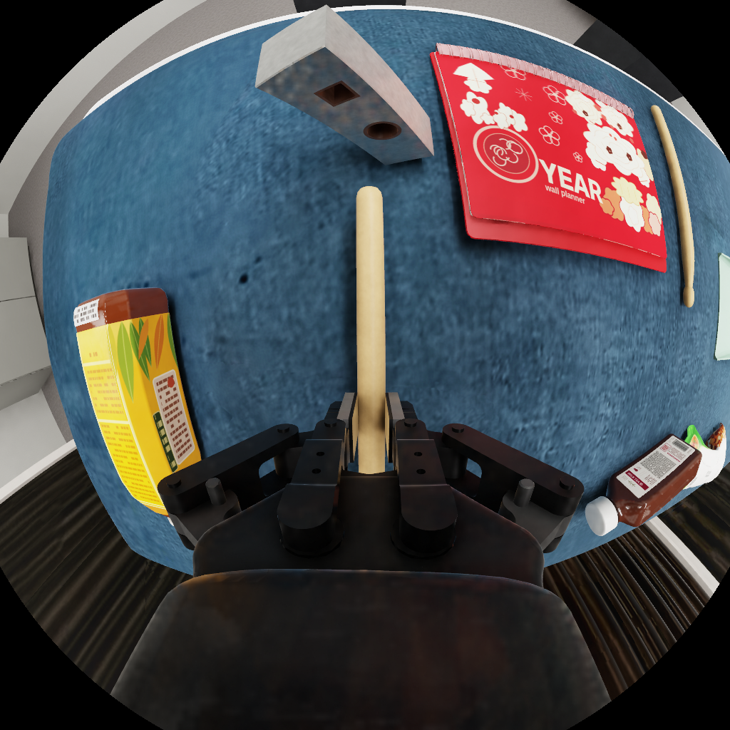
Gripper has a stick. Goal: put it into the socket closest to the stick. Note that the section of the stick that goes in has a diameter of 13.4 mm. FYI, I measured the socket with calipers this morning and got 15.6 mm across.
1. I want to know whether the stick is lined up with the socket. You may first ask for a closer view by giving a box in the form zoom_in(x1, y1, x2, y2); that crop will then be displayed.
zoom_in(290, 110, 500, 320)
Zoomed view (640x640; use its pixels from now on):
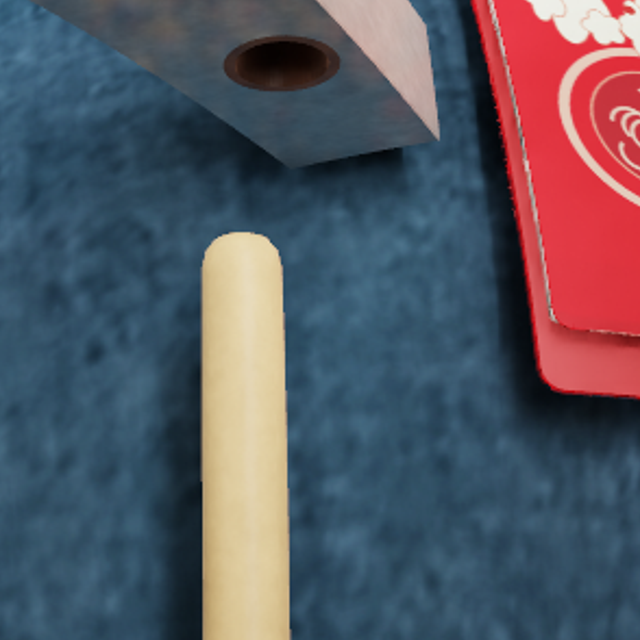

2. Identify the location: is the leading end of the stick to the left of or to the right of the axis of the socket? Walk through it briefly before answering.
Leading end at (241, 236), socket at (281, 65)
Gap along the axis ≈ 30.1 mm
Pushed straight in, it lands at (233, 89)
Its miss has a component of 49.5 px to the left
Scale that way ≈ 5.94 px/mm
Offset = 49.5 / 5.94 = 8.3 mm
So: Left

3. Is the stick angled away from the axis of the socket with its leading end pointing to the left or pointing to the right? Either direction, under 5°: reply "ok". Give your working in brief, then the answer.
Leading end at (241, 236)
50 mm back along its center line: (245, 523)
If it were straight, that would be at (253, 523)
The difference has a component of 7.8 px to the left
At about 6.15 px/mm, that's 7.8 / 6.15 = 1.3 mm
Its back end leans asin(1.3 / 50) = 1° that way, so its leading end points to the right
So: ok

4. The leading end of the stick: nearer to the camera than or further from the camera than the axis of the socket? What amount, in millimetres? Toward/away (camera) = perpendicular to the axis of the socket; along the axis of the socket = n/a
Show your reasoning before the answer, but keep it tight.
Leading end at (241, 236), socket at (281, 65)
Gap along the axis ≈ 30.1 mm
Pushed straight in, it lands at (233, 89)
Its miss has a component of 22.9 px further from the camera
Scale that way ≈ 2.78 px/mm
Offset = 22.9 / 2.78 = 8.2 mm
So: 8.2 mm further
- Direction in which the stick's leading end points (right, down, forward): [-0.01, -0.97, -0.24]
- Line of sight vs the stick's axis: 68°
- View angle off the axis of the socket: 58°
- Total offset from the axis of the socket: 11.7 mm
